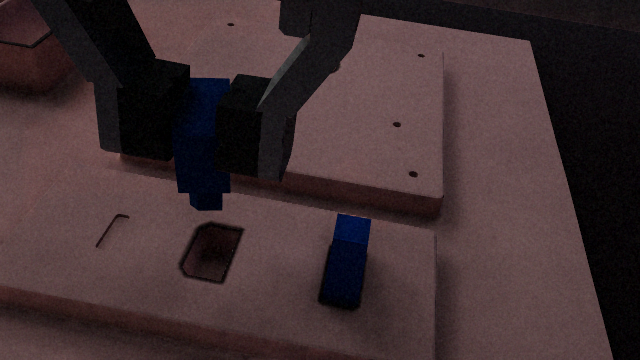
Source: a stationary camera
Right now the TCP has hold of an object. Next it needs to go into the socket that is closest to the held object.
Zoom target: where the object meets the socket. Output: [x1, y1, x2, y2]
[80, 60, 370, 350]
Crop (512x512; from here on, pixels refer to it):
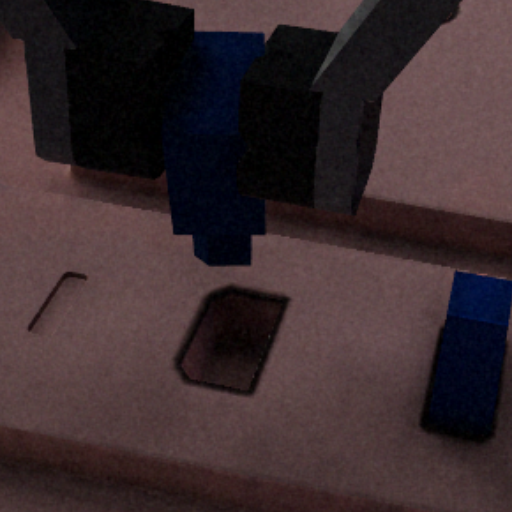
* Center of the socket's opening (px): (231, 335)
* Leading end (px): (224, 223)
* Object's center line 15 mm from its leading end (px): (220, 143)
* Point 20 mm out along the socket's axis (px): (228, 239)
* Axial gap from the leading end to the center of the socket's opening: 2.3 cm
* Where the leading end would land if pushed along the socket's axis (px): (228, 335)
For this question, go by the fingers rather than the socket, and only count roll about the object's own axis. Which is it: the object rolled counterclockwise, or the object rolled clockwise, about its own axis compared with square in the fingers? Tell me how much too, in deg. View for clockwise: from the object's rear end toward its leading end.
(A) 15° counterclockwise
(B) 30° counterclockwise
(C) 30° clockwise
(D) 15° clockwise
A
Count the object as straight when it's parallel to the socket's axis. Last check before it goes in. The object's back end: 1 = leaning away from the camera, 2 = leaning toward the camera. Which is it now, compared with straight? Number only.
2
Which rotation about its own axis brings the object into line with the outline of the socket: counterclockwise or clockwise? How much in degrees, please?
16° clockwise
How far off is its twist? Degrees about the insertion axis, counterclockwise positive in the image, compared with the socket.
+16
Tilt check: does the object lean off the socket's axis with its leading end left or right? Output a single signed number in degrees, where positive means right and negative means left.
+1
